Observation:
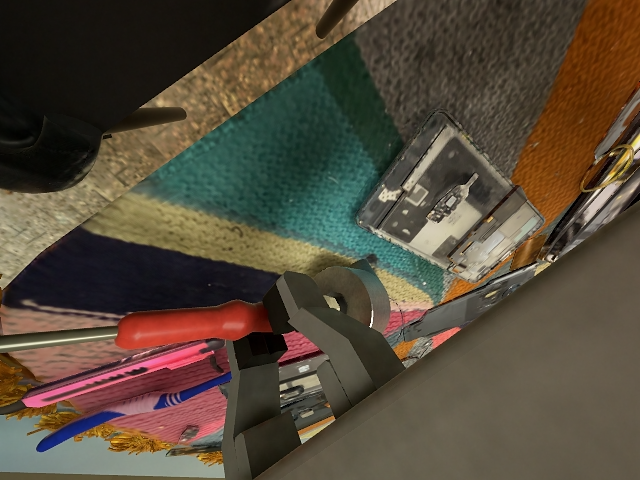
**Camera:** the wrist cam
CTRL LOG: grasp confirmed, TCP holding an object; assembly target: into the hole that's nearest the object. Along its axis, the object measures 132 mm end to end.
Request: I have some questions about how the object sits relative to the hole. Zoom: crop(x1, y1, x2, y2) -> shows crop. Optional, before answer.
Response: crop(270, 260, 370, 360)
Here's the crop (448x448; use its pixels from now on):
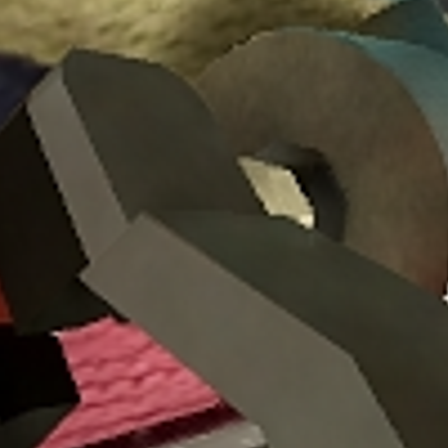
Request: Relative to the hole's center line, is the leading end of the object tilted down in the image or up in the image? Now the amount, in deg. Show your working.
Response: Leading end at (263, 222)
10 mm back along its center line: (217, 226)
If it were straight, that would be at (214, 228)
The difference has a component of 1.2 px up in the image
At about 8.72 px/mm, that's 1.2 / 8.72 = 0.1 mm
Its tail end leans asin(0.1 / 10) = 1° that way, so its leading end points down in the image
Answer: down, 1 degree
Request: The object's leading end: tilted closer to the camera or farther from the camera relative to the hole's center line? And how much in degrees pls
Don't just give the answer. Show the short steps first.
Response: Leading end at (263, 222)
10 mm back along its center line: (217, 226)
If it were straight, that would be at (214, 228)
The difference has a component of 2.9 px closer to the camera
At about 6.43 px/mm, that's 2.9 / 6.43 = 0.5 mm
Its tail end leans asin(0.5 / 10) = 3° that way, so its leading end points farther from the camera
Answer: farther, 3 degrees
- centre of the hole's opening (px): (288, 211)
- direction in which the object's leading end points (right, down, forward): [0.58, 0.20, 0.79]
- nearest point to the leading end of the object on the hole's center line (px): (263, 214)
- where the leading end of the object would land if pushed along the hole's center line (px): (288, 218)
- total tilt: 3 degrees
